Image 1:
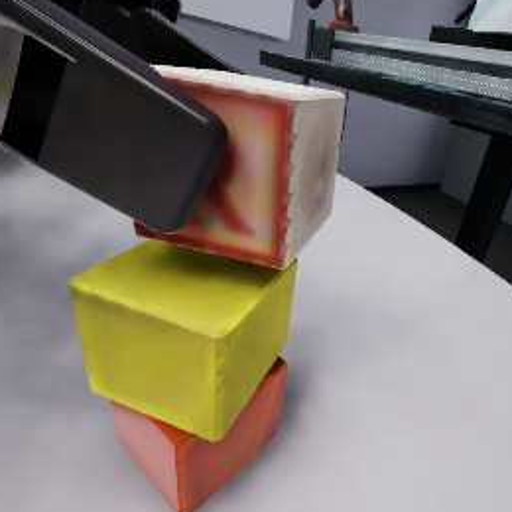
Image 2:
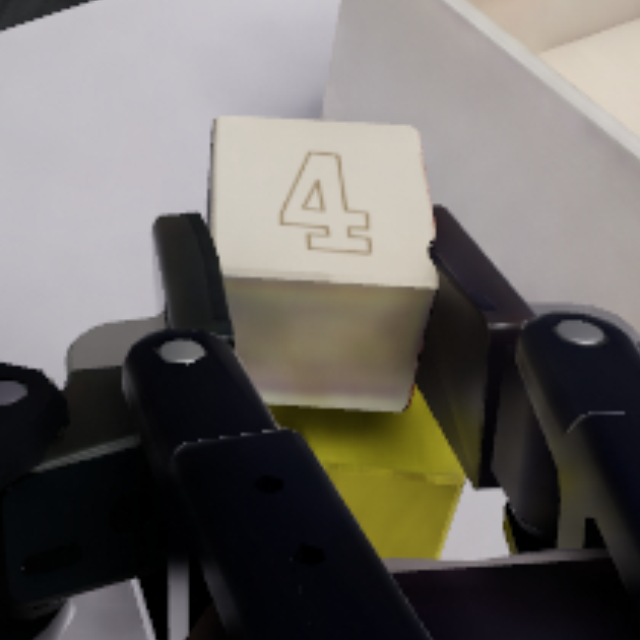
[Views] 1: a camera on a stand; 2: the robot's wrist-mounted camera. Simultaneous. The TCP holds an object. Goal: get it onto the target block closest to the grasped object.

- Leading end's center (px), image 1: [247, 224]
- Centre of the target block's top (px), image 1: [200, 264]
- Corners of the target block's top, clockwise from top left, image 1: [59, 278], [187, 218], [301, 255], [221, 337]
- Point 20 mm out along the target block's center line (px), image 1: [199, 168]
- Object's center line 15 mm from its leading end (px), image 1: [248, 155]
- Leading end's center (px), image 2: [300, 323]
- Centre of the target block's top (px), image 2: [358, 382]
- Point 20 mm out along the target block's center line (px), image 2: [377, 292]
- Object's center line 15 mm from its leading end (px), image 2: [310, 258]
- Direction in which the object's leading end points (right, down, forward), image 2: [-0.01, 0.76, 0.65]
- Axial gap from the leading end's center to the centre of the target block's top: 0.0066 m
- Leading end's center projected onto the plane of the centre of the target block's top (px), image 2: [295, 352]
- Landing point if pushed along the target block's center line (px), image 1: [246, 251]
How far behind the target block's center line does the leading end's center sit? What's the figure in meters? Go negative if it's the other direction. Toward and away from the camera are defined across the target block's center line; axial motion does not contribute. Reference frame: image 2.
0.0029
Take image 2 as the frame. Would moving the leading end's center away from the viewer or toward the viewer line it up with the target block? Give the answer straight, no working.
Toward
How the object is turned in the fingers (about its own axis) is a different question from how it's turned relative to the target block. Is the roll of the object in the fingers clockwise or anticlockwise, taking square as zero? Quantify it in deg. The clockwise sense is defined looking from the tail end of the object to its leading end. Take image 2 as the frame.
7° clockwise
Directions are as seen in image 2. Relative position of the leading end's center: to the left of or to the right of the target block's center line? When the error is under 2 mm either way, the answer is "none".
Left
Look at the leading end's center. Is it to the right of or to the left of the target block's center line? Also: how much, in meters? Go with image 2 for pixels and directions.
0.0100 m left
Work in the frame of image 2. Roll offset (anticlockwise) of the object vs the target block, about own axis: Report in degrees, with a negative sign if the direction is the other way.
4
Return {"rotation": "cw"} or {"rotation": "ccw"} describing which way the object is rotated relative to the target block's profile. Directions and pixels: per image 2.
{"rotation": "ccw"}
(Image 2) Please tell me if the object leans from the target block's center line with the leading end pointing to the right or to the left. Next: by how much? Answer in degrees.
0°
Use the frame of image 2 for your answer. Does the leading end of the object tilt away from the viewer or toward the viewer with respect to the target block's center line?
Away
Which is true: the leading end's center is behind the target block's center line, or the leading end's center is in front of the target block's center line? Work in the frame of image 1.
Behind
